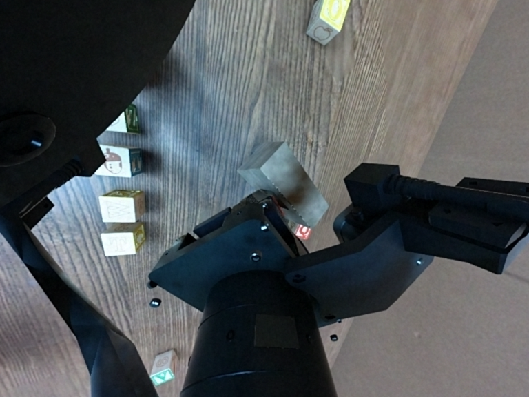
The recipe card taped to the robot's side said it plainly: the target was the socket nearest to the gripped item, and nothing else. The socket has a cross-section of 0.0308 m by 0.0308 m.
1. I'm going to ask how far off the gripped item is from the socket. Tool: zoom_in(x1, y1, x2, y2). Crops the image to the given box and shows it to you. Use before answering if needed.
zoom_in(210, 140, 310, 240)
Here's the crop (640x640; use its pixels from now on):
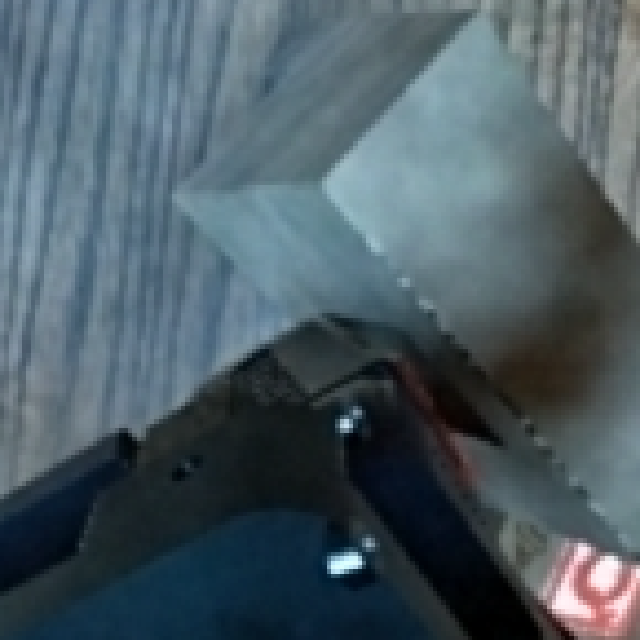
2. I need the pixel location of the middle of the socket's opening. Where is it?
(408, 377)
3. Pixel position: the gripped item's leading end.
(394, 393)
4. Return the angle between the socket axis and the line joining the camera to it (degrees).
75
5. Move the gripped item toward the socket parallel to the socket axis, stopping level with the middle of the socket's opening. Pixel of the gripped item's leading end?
(411, 373)
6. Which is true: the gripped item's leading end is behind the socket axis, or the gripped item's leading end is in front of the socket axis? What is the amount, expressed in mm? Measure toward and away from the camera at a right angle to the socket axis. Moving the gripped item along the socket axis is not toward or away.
Unclear from this view: somewhere between 12 mm in front and 1 mm behind. I'd look again from closer, or from another side.
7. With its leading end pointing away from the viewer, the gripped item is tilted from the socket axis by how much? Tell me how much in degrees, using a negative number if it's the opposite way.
+1
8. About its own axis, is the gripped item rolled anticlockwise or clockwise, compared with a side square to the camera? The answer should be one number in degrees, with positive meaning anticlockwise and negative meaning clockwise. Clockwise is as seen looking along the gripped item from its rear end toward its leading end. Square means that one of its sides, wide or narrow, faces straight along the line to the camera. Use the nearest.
-35
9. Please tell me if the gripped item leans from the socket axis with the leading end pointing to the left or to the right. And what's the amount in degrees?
7 degrees right
